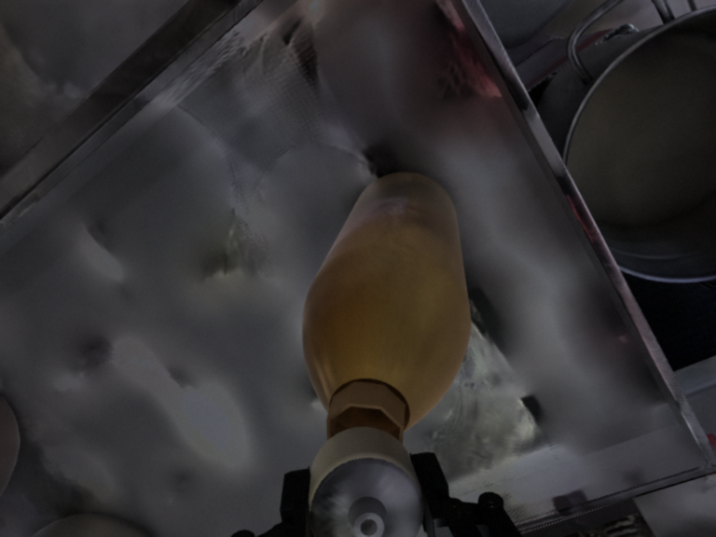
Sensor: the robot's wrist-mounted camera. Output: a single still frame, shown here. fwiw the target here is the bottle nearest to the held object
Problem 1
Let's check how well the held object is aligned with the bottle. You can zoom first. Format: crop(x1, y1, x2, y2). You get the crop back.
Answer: crop(250, 340, 440, 530)
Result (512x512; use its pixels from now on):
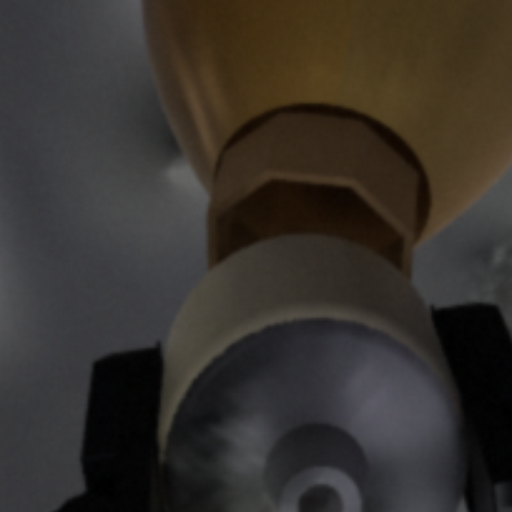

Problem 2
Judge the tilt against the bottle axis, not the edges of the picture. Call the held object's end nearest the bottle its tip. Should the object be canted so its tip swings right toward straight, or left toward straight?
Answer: Right

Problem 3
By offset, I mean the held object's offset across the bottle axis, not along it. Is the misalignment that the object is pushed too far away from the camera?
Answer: Yes

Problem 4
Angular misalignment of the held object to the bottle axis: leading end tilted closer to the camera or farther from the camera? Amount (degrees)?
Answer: Farther, 22°

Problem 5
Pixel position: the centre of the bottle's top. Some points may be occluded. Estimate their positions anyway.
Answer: [308, 257]

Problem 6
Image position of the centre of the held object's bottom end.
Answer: [302, 367]

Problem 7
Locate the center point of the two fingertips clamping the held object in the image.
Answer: [301, 367]

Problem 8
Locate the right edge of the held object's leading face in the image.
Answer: [438, 385]

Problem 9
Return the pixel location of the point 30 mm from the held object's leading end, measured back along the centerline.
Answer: [318, 499]

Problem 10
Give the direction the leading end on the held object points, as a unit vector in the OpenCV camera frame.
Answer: [-0.05, -0.03, 1.00]

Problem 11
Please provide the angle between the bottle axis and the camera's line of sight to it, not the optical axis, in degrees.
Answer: 43°

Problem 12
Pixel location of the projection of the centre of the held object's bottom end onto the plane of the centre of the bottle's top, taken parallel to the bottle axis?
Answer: [314, 289]
